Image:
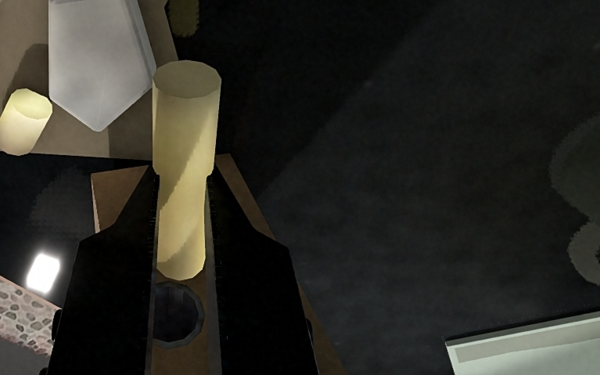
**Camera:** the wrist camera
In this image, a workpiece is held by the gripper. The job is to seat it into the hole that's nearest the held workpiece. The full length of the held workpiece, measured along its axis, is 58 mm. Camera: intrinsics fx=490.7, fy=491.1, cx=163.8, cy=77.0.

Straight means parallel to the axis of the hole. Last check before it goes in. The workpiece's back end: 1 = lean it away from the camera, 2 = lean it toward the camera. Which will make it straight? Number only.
1
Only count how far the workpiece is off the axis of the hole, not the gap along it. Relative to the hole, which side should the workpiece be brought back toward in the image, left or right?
Left
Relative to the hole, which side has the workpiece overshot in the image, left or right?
Right
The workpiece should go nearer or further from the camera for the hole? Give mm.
Nearer, 3.0 mm.
